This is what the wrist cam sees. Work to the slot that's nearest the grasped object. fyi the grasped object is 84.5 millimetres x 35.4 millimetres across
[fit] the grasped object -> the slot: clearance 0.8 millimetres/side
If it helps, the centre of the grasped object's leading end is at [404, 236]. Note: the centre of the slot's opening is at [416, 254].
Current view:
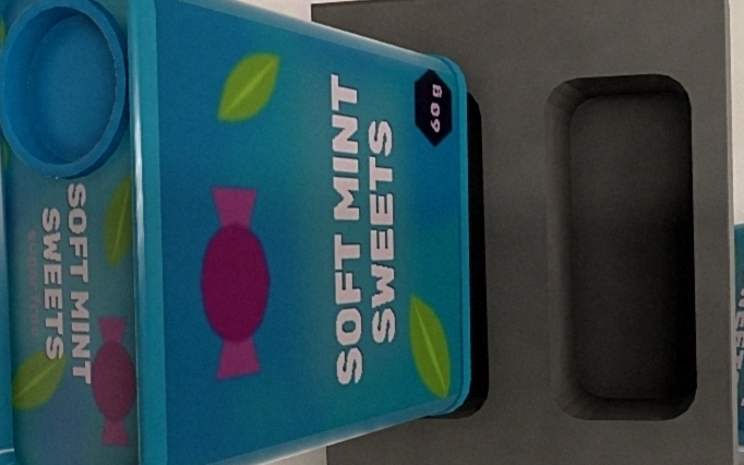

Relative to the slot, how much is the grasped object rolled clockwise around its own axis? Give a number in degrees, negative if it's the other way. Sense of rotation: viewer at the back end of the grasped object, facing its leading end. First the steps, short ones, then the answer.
Across its leading end, its midline runs from [401, 59] to [407, 411]
Matched to the slot, that would run from [399, 59] to [409, 411]
So it's rolled about 1° clockwise
So: 1
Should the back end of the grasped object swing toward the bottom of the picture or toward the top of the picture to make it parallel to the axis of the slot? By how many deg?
Down, 1°
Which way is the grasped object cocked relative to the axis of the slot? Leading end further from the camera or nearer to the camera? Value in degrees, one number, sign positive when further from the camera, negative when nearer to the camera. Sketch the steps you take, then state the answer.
If it were straight, the grasped object would be seen about 19° from end-on
It's seen about 32° from end-on
Its back end leans 32 - 19 = 13° further from the camera, so its leading end points nearer to the camera
So: -13
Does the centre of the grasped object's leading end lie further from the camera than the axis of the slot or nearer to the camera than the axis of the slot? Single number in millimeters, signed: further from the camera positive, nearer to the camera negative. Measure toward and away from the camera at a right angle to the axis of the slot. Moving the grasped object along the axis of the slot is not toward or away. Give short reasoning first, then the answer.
Leading end at [404, 236], slot at [416, 254]
Gap along the axis ≈ 20.1 mm
Pushed straight in, it lands at [430, 235]
Its miss has a component of 14.4 px nearer to the camera
Scale that way ≈ 3.68 px/mm
Offset = 14.4 / 3.68 = 3.9 mm
So: -3.9
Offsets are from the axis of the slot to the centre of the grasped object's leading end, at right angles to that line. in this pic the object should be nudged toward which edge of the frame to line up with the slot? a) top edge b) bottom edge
b
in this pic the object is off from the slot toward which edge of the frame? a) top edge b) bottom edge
a
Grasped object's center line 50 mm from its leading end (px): [266, 237]
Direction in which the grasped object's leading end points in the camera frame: [0.42, -0.04, 0.91]
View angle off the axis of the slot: 19°
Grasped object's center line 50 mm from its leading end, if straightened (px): [317, 237]
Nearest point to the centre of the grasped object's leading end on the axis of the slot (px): [389, 255]
